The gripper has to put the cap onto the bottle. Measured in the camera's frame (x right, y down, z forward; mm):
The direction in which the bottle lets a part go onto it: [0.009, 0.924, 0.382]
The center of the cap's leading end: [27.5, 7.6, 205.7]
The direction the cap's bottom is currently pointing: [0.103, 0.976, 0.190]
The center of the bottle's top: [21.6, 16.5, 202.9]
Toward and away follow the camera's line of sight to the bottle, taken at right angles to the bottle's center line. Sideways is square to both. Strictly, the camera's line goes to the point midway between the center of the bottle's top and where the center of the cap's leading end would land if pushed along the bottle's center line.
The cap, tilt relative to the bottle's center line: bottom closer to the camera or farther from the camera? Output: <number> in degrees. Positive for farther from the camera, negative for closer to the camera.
-11
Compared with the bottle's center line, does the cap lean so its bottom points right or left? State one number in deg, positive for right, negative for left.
7
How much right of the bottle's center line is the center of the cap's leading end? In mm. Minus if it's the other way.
5.2
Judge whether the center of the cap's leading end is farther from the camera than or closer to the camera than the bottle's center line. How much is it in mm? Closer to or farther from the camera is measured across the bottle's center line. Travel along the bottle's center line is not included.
Farther, 6.7 mm
